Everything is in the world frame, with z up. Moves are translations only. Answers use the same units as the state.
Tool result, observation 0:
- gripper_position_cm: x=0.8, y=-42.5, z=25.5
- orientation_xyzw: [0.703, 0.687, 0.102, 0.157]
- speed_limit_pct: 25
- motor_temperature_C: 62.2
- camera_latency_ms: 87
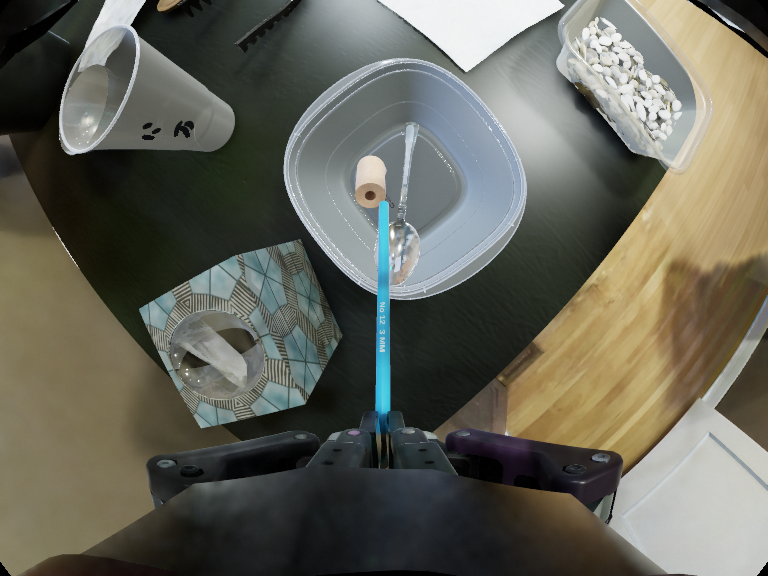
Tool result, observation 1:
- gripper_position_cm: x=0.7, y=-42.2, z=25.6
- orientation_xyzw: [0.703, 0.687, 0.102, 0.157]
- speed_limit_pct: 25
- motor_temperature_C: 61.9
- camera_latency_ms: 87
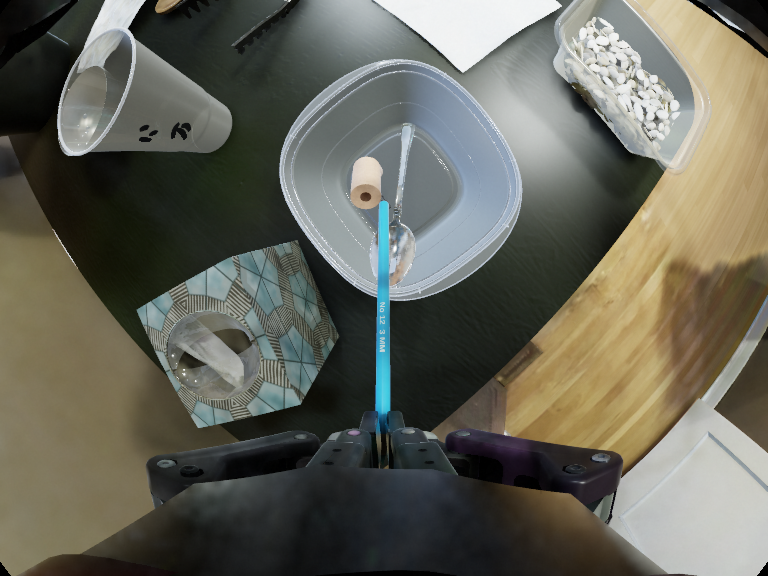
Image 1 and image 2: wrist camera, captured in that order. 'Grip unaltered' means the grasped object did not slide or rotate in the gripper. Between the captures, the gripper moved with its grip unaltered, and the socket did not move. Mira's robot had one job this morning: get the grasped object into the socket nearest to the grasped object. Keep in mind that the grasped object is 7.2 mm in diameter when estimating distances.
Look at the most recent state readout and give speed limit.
25%

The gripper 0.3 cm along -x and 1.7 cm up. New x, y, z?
x=0.4, y=-42.2, z=27.3
